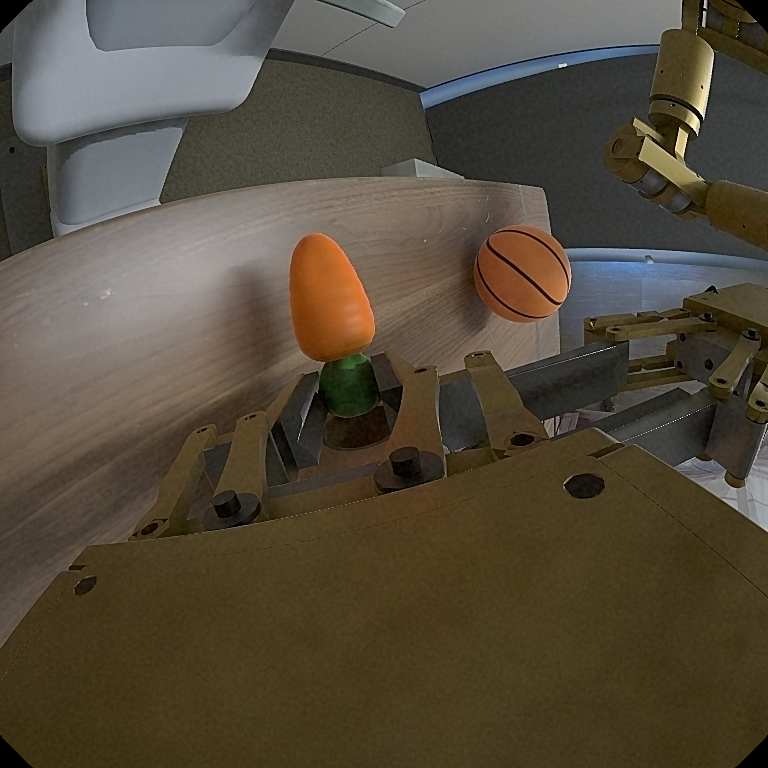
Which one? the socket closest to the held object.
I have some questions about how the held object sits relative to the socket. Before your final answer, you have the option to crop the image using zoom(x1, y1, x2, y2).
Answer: zoom(170, 180, 550, 560)
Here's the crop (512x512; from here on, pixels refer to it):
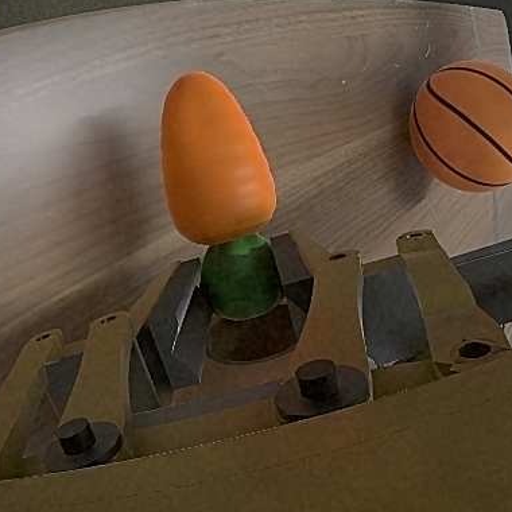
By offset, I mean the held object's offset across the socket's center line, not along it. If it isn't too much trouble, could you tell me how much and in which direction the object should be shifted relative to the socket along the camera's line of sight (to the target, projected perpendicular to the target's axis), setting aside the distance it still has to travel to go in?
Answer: 7.4 mm toward the camera
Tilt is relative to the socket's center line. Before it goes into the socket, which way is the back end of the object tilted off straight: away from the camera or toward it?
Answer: The back end is tilted 13° away from the camera.
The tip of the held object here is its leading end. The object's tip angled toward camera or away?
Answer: toward
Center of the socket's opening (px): [258, 330]
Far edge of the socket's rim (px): [252, 307]
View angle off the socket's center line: 61°
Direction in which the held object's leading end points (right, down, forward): [0.24, 0.95, 0.18]
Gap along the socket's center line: 2.8 mm
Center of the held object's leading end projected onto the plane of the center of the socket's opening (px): [255, 321]
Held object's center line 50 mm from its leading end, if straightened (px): [218, 190]
